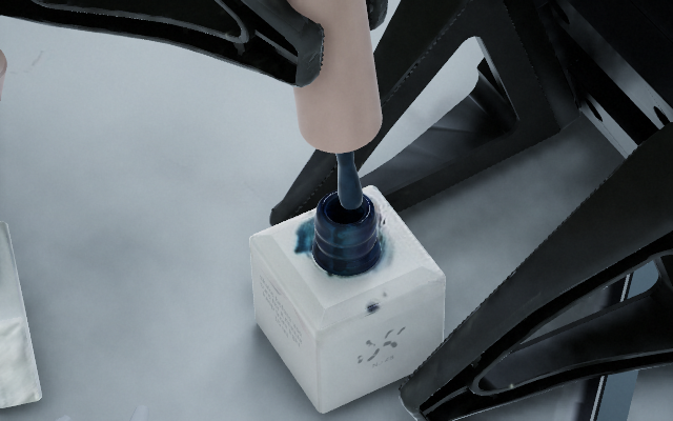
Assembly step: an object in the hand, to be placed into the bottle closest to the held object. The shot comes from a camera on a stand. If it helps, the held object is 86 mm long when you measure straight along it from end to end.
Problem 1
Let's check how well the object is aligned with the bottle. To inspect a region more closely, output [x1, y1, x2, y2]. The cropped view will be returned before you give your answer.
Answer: [270, 100, 430, 260]
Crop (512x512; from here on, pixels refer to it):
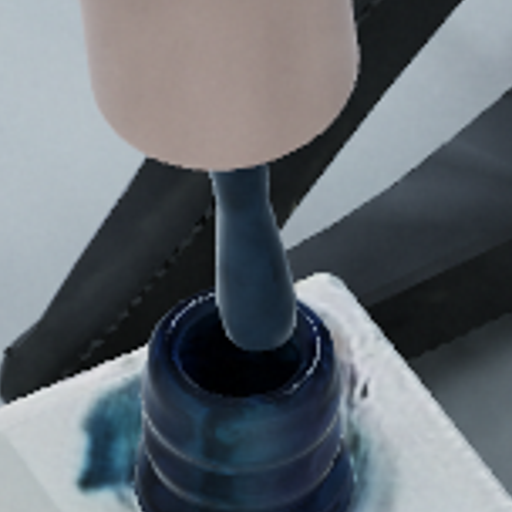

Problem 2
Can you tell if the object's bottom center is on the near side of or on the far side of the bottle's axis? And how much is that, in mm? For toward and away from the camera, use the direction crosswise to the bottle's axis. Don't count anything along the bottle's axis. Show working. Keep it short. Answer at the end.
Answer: Bottom at [261, 333], bottle at [240, 345]
Gap along the axis ≈ 2.8 mm
Pushed straight in, it lands at [262, 364]
Its miss has a component of 19.5 px to the near side
Scale that way ≈ 12.14 px/mm
Offset = 19.5 / 12.14 = 1.6 mm
Answer: near side, 1.6 mm

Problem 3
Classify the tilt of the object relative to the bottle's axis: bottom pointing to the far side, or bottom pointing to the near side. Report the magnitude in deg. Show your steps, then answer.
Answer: Bottom at [261, 333]
20 mm back along its center line: [232, 123]
If it were straight, that would be at [257, 101]
The difference has a component of 20.3 px to the near side
At about 12.28 px/mm, that's 20.3 / 12.28 = 1.7 mm
Its top leans asin(1.7 / 20) = 5° that way, so its bottom points to the far side
Answer: far side, 5°

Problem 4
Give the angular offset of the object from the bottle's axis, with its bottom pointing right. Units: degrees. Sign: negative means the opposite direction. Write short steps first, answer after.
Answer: Bottom at [261, 333]
20 mm back along its center line: [232, 123]
If it were straight, that would be at [257, 101]
The difference has a component of 25.5 px left
At about 17.2 px/mm, that's 25.5 / 17.2 = 1.5 mm
Its top leans asin(1.5 / 20) = 4° that way, so its bottom points right
Answer: 4
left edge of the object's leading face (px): [224, 335]
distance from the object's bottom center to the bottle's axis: 2.1 mm
